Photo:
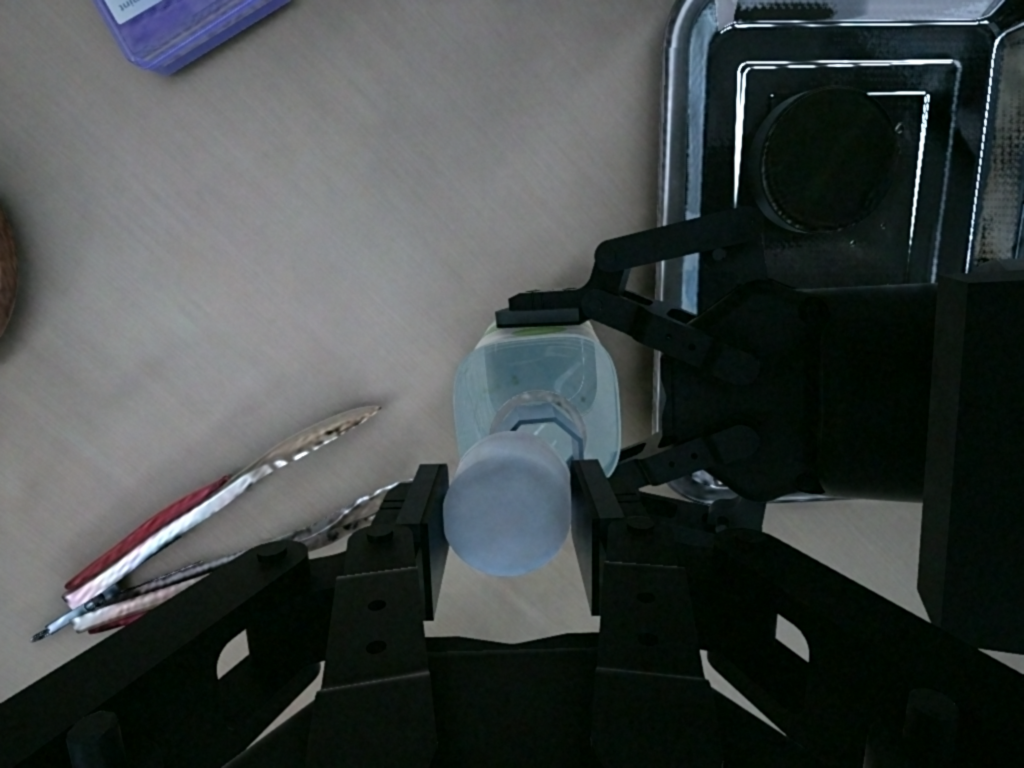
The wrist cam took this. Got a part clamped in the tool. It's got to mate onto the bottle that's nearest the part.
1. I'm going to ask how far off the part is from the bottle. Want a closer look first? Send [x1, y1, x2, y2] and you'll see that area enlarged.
[420, 350, 640, 570]
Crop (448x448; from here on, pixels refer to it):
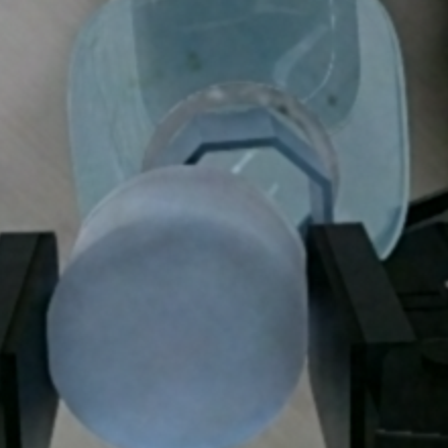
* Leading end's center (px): (188, 278)
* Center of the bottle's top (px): (245, 225)
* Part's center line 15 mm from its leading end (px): (189, 326)
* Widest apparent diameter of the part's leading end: 240 px
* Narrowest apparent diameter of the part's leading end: 223 px
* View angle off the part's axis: 22.6°
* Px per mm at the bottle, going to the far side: 6.6

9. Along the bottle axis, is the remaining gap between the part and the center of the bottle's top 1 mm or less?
No
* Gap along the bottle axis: 13 mm
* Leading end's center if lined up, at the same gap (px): (254, 257)

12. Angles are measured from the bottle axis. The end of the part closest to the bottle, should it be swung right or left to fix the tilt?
It should be swung left.

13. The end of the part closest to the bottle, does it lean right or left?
It leans right.

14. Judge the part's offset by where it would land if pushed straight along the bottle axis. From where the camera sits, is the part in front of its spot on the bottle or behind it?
behind

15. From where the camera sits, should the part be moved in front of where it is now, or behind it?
in front

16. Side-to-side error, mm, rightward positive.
-9 mm

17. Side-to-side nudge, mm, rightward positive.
9 mm
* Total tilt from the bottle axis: 1.6°
